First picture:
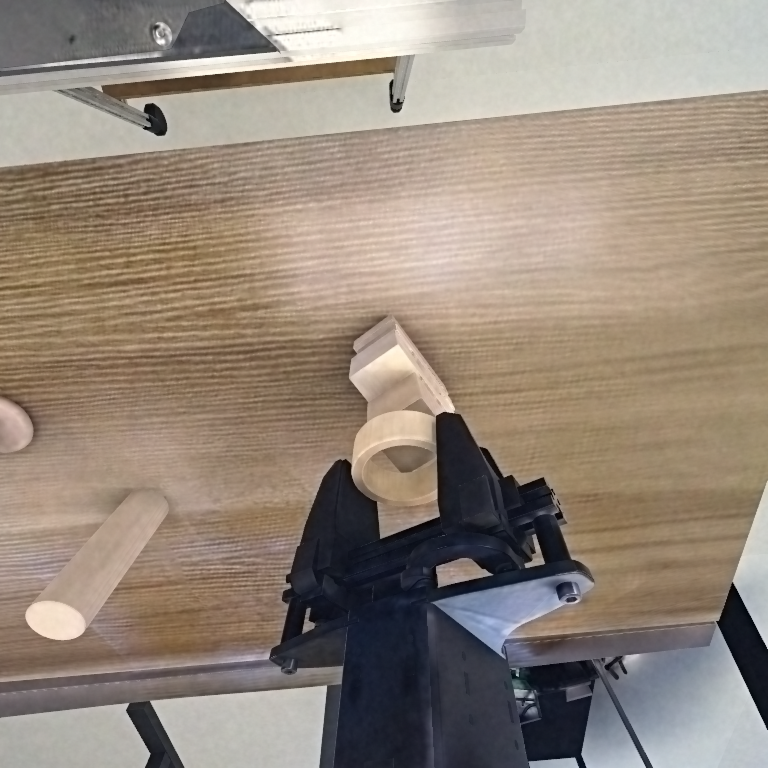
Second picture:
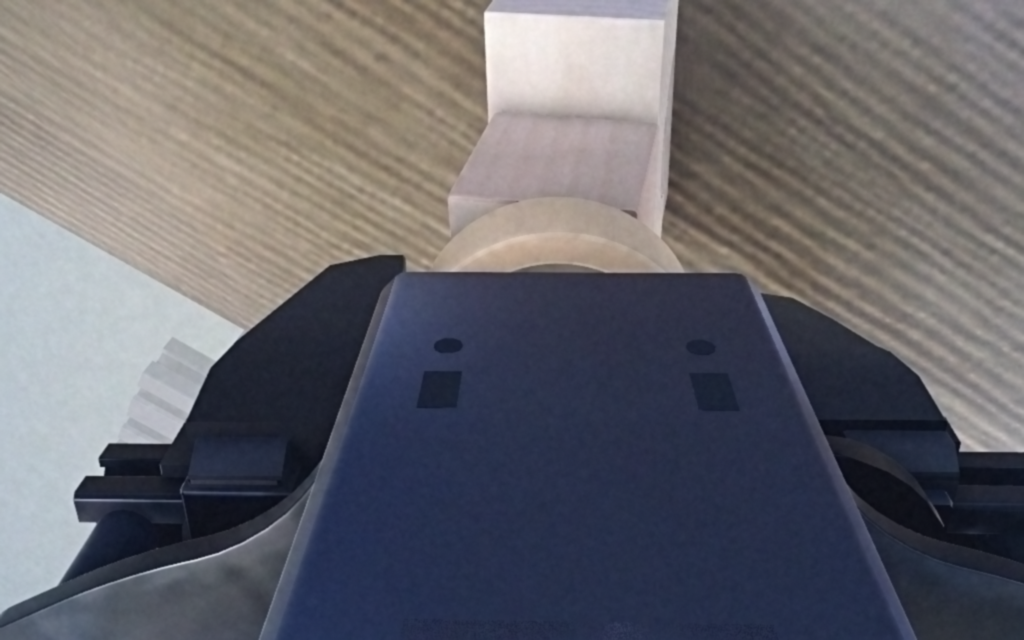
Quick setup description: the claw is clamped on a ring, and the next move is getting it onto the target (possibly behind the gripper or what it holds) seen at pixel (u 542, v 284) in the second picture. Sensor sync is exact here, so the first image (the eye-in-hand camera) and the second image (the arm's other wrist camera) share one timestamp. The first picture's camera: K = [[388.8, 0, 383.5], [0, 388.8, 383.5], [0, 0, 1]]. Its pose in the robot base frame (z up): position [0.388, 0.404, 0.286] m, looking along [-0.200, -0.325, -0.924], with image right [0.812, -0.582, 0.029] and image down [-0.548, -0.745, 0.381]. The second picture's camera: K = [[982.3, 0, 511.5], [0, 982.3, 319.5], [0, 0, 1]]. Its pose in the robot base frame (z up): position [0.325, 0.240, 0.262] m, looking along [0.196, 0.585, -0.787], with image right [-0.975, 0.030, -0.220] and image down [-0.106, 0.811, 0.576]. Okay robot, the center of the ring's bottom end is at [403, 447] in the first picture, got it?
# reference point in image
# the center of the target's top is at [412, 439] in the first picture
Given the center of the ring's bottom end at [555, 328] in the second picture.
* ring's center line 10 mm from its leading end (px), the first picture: [404, 466]
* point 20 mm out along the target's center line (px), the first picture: [417, 465]
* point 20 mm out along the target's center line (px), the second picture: [513, 364]
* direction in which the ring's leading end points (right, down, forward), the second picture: [0.03, -0.42, 0.91]
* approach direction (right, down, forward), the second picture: [0.22, -0.58, 0.79]
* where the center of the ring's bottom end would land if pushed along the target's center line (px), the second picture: [563, 302]
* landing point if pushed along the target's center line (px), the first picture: [402, 438]
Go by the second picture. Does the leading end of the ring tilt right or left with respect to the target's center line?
left
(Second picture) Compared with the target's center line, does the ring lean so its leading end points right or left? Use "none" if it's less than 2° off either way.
left
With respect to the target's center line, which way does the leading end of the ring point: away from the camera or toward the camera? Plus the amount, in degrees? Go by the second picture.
away, 14°
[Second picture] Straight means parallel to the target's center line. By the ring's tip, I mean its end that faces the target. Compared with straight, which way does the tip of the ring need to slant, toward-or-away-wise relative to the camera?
Toward the camera
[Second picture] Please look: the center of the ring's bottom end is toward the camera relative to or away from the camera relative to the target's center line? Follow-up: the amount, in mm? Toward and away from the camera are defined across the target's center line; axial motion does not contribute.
away, 1.8 mm
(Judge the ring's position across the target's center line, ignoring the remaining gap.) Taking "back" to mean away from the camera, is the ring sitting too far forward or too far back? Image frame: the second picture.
too far back
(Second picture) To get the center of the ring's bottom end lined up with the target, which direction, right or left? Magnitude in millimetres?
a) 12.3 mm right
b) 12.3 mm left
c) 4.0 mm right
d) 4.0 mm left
d
